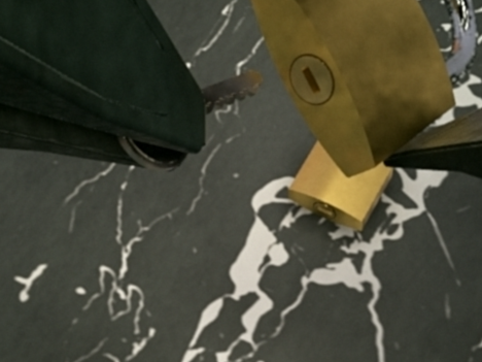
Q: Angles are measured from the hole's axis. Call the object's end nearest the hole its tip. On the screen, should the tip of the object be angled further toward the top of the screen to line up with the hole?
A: Yes
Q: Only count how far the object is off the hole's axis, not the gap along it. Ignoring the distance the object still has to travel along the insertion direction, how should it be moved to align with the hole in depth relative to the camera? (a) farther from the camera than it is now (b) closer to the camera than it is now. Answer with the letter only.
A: b
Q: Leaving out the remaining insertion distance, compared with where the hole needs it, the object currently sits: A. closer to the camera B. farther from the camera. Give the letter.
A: B
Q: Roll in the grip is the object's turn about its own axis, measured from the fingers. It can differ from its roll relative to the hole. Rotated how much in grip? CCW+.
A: +5°
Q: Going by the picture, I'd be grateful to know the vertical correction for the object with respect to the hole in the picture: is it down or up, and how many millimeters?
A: Down, 6.4 mm
